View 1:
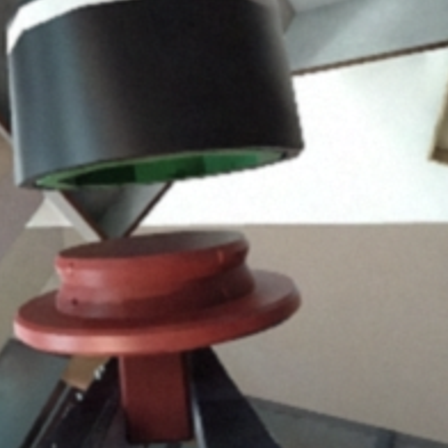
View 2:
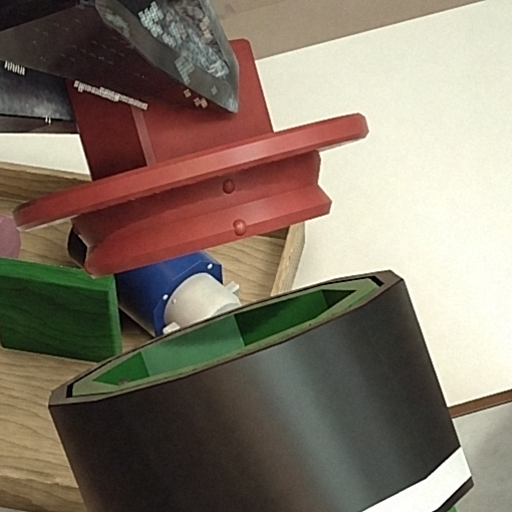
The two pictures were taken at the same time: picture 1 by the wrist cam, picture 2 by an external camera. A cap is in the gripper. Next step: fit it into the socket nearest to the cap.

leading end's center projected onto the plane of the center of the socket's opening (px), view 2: [242, 330]
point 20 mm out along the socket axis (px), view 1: [172, 268]
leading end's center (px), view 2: [211, 245]
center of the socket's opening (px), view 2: [224, 335]
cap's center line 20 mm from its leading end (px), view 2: [177, 123]
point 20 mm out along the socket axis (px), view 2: [181, 217]
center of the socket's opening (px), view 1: [160, 172]
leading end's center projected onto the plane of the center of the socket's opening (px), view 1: [143, 174]
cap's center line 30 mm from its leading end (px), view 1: [166, 396]
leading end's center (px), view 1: [151, 243]
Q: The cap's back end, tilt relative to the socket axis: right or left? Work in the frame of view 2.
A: right
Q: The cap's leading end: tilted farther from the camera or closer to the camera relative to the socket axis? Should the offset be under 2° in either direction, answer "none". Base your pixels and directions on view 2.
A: closer
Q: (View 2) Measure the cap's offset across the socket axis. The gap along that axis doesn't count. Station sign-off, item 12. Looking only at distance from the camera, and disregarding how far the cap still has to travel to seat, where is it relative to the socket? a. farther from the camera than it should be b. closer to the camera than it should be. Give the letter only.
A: b
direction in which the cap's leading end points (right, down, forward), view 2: [0.26, 0.95, 0.14]
